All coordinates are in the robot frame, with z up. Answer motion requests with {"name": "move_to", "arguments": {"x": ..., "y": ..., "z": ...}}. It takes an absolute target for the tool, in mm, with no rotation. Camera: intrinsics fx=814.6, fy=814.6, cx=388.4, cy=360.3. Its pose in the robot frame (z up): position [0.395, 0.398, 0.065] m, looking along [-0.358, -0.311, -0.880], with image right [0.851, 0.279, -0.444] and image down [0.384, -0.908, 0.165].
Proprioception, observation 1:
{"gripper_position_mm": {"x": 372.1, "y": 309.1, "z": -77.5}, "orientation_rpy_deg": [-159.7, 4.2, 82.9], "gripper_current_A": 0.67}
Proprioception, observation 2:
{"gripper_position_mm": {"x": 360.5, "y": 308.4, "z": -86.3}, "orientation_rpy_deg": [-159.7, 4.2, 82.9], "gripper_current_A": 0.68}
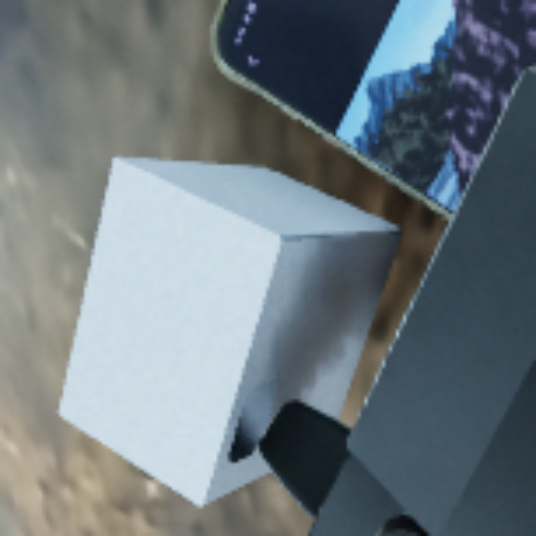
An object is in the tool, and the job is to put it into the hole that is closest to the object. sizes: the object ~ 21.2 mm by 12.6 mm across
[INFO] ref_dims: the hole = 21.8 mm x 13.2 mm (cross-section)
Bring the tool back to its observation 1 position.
{"name": "move_to", "arguments": {"x": 372.1, "y": 309.1, "z": -77.5}}

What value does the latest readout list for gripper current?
0.68 A
